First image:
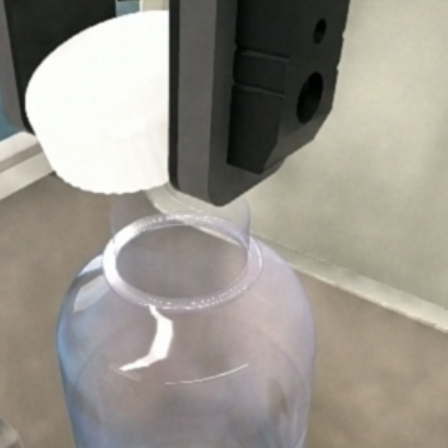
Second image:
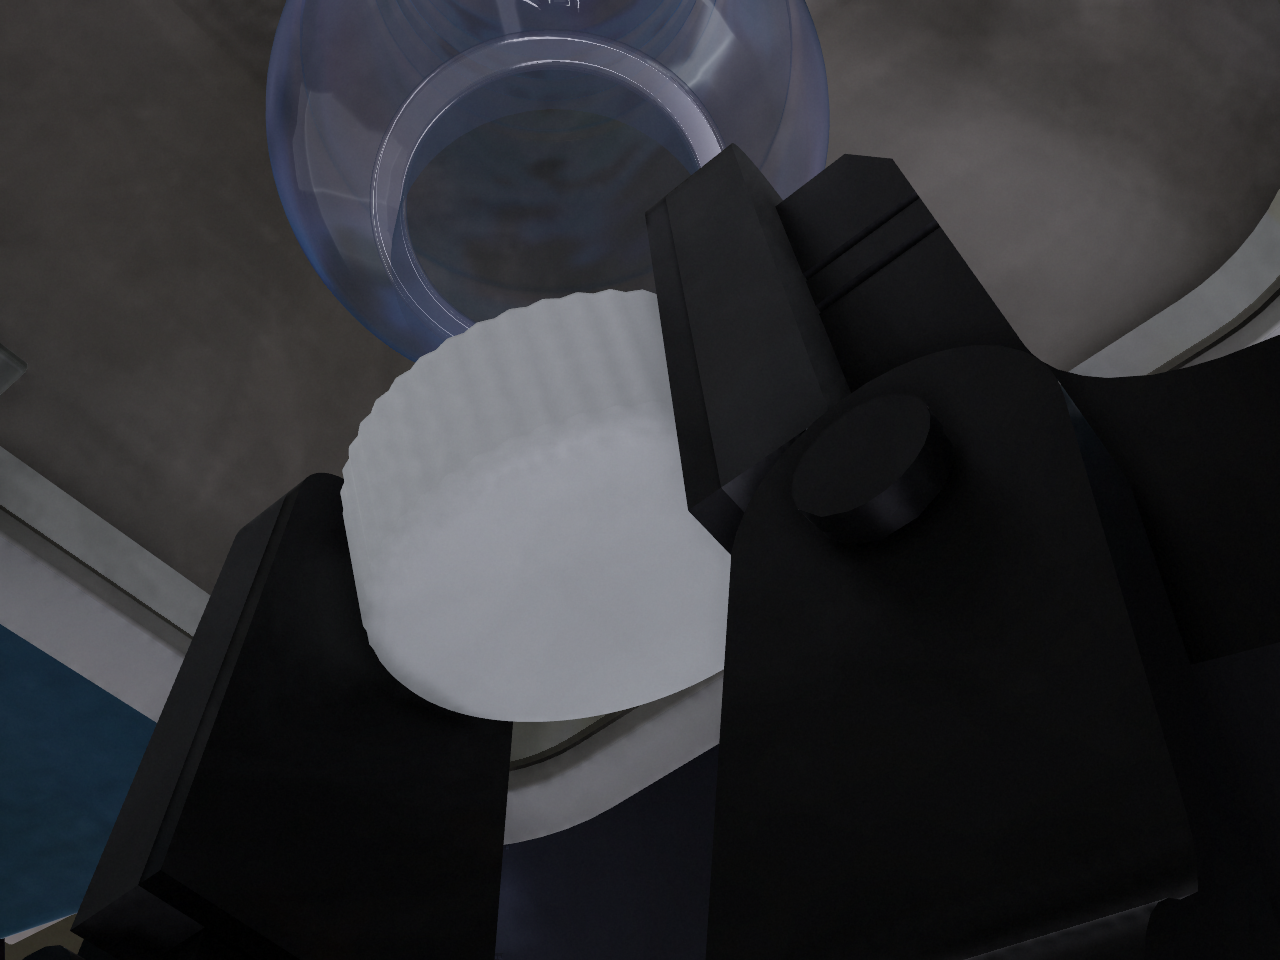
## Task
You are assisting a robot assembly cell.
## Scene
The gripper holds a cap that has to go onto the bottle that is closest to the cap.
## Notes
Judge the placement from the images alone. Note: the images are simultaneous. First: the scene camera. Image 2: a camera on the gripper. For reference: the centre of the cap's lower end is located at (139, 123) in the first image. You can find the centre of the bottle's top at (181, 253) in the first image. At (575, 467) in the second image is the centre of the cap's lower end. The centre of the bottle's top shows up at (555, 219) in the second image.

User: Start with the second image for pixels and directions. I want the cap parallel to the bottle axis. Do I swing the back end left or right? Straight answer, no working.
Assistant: left
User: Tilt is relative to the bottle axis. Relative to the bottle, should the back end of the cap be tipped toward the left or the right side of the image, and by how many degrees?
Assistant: Toward the left side, 11 degrees
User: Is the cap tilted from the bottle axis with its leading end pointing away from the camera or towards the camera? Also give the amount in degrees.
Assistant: 14 deg towards
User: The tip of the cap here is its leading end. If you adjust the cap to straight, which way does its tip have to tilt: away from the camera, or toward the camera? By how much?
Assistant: Away from the camera, 14 degrees
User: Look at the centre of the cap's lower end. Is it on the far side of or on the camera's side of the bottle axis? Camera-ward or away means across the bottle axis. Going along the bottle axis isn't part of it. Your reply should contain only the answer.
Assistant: far side
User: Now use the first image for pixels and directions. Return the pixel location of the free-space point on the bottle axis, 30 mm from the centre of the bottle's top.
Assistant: (174, 106)
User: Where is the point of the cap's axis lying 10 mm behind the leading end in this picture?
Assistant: (121, 71)
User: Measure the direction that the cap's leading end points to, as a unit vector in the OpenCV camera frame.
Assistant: [0.26, 0.63, 0.73]
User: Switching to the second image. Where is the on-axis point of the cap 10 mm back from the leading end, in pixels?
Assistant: (612, 582)
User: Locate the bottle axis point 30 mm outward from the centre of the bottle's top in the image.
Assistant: (565, 409)
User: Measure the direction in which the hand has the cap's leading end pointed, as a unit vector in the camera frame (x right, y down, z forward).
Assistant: [-0.27, -0.73, 0.63]
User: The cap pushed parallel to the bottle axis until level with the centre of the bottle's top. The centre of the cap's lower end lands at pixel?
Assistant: (564, 283)
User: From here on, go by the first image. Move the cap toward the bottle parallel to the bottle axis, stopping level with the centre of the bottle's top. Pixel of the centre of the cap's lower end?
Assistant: (151, 260)
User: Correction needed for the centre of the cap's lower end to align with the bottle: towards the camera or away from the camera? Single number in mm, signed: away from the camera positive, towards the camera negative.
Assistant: +2
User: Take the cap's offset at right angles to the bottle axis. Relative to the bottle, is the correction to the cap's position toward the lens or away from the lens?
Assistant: Away from the lens
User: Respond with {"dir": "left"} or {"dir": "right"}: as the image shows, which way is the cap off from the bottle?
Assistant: {"dir": "left"}
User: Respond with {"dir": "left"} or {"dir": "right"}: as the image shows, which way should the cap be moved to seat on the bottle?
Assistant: {"dir": "right"}
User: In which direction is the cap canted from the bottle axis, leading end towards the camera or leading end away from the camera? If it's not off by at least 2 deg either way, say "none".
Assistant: away
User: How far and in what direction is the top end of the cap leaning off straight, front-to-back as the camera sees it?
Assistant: 13° toward the camera
